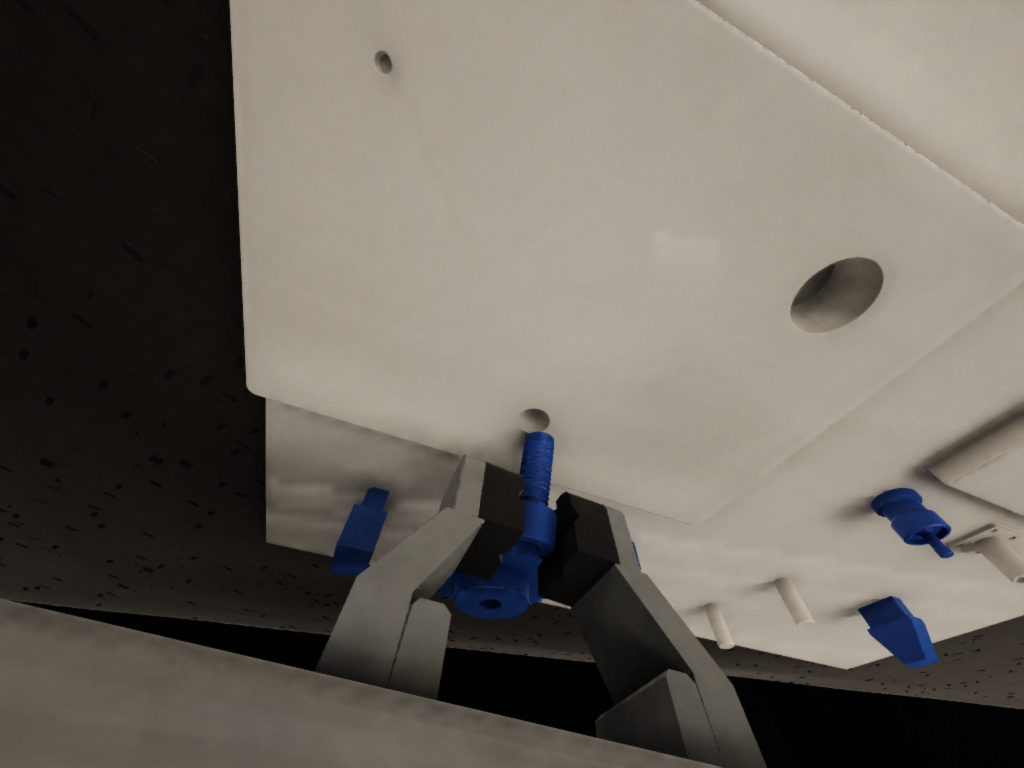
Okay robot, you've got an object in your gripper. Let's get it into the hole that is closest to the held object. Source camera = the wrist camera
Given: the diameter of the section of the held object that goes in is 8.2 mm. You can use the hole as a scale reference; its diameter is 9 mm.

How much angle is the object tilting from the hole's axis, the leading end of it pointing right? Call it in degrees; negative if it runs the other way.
+9
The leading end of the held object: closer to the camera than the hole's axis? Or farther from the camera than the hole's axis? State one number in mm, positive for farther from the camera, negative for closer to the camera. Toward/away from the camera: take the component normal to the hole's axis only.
+3.6
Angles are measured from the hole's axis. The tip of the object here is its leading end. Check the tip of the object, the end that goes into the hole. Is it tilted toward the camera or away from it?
Toward the camera
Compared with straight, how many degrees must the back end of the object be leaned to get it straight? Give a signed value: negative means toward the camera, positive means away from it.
-11°
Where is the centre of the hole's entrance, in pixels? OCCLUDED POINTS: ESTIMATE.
[533, 421]
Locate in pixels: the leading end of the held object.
[539, 440]
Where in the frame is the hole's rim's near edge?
[532, 409]
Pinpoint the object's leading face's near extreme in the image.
[539, 431]
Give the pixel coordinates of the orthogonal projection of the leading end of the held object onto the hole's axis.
[533, 430]
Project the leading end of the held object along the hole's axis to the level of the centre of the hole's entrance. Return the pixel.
[539, 430]
